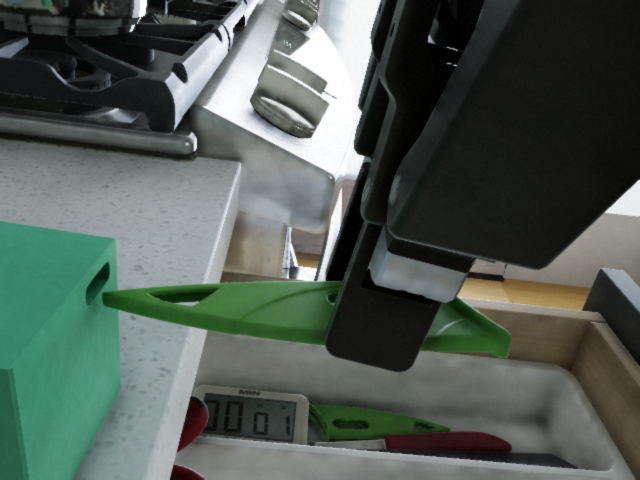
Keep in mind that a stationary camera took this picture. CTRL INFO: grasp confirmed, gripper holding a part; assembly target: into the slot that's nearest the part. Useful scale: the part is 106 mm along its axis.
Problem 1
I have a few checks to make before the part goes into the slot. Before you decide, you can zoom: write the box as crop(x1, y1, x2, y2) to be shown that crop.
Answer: crop(40, 180, 280, 420)
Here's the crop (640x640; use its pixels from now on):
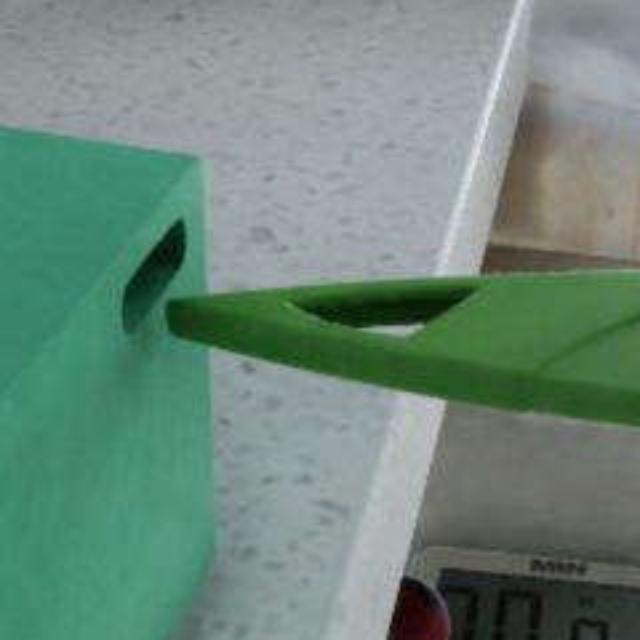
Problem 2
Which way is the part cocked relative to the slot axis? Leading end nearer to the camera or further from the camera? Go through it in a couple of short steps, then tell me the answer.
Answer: If it were straight, the part would be seen about 71° from end-on
It's seen about 67° from end-on
Its tail end leans 71 - 67 = 4° nearer to the camera, so its leading end points further from the camera
=> further
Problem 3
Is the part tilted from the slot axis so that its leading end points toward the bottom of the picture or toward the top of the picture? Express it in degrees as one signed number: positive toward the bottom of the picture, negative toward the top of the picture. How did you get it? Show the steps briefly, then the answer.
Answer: Leading end at [170, 317]
30 mm back along its center line: [464, 336]
If it were straight, that would be at [465, 362]
The difference has a component of 25.1 px toward the top of the picture
At about 10.08 px/mm, that's 25.1 / 10.08 = 2.5 mm
Its tail end leans asin(2.5 / 30) = 5° that way, so its leading end points toward the bottom of the picture
=> +5
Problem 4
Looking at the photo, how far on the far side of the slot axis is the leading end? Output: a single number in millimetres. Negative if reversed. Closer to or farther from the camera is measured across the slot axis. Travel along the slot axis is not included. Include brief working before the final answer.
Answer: Leading end at [170, 317], slot at [155, 275]
Gap along the axis ≈ 1.3 mm
Pushed straight in, it lands at [157, 315]
Its miss has a component of 10.8 px further from the camera
Scale that way ≈ 3.54 px/mm
Offset = 10.8 / 3.54 = 3.1 mm
=> +3.1
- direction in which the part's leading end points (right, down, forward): [-1.00, -0.06, 0.05]
